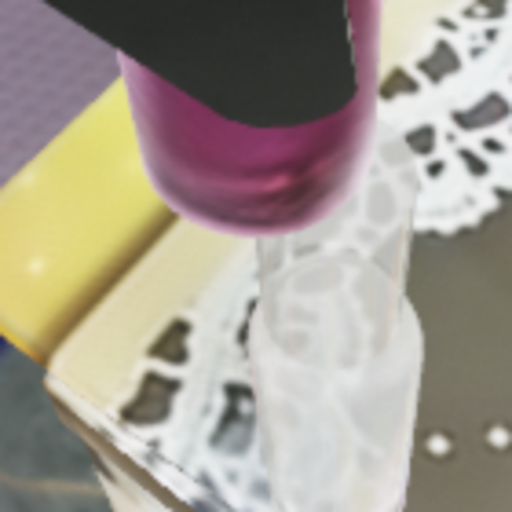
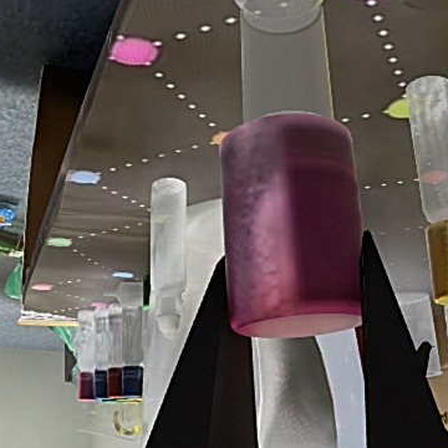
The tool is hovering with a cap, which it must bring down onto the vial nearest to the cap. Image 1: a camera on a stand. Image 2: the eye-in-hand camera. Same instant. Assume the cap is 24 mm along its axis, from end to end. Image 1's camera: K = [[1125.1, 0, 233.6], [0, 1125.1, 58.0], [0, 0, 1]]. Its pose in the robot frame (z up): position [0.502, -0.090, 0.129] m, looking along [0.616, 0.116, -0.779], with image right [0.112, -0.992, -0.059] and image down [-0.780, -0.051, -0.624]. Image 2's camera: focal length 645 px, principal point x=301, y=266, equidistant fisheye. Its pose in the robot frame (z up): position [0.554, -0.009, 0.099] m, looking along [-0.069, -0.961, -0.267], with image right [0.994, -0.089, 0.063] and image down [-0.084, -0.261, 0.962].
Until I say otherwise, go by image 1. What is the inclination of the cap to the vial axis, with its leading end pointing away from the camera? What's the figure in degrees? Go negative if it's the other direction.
-2

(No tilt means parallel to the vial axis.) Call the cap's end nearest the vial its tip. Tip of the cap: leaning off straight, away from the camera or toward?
Toward

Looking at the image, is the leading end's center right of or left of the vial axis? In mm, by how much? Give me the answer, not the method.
Left, 5.5 mm

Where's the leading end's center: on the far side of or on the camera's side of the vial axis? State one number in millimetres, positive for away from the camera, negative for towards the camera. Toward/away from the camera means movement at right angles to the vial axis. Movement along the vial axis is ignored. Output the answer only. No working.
0.4

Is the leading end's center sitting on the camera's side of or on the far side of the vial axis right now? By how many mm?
Far side, 0.4 mm
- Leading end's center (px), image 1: x=256, y=136
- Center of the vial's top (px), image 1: x=333, y=174
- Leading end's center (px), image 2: x=285, y=144
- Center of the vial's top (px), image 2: x=289, y=132
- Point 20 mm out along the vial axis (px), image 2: x=298, y=273
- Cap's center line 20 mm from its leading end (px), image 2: x=299, y=297
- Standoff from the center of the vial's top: 4.5 mm
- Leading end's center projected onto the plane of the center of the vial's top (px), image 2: x=283, y=113
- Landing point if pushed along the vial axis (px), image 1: x=259, y=171

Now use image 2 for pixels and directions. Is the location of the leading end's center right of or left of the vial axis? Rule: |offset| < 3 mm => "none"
none
